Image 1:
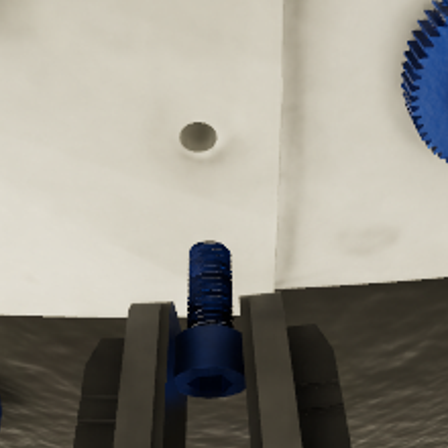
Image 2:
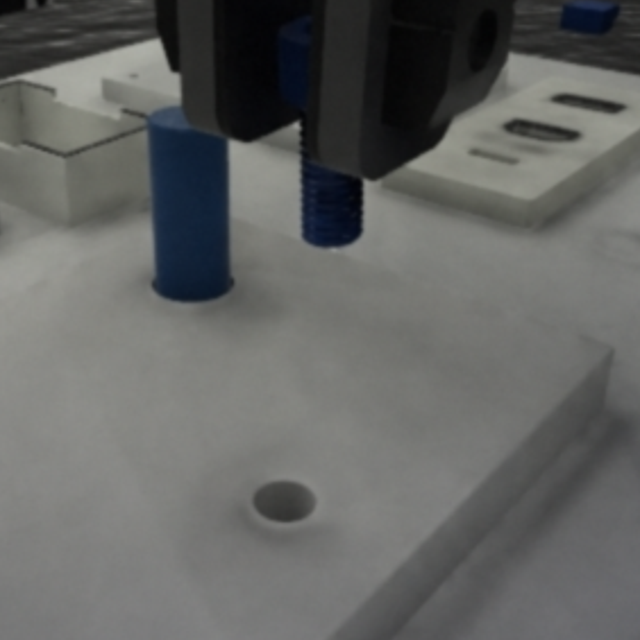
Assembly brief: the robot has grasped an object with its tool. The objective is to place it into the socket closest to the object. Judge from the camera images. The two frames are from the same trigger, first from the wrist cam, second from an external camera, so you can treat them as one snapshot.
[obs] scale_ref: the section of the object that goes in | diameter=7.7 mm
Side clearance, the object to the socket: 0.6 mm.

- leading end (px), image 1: [209, 253]
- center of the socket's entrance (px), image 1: [198, 137]
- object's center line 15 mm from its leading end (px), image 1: [210, 322]
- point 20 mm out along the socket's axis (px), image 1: [196, 192]
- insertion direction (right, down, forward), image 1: [0.01, -0.63, 0.78]
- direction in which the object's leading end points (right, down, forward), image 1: [0.00, -0.68, 0.73]
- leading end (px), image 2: [332, 235]
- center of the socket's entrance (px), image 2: [285, 499]
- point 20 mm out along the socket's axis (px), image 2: [286, 386]
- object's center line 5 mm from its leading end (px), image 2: [332, 199]
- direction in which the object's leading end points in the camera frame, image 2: [0.04, 0.85, 0.53]
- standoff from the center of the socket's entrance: 42.0 mm
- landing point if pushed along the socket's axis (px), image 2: [321, 492]
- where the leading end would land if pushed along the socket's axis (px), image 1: [210, 121]
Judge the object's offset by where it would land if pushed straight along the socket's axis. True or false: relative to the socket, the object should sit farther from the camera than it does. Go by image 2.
False
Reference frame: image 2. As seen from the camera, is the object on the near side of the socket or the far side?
far
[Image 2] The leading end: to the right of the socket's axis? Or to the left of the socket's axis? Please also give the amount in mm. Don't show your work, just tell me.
5.4 mm right
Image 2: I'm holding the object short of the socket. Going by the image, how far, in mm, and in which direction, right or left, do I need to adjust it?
5.4 mm, left
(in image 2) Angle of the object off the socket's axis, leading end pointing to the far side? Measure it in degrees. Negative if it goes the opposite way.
3.1
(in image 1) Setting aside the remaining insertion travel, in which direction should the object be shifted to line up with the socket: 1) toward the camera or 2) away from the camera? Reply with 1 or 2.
2
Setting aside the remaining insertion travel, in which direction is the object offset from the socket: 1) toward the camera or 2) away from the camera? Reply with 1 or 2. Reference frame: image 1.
1
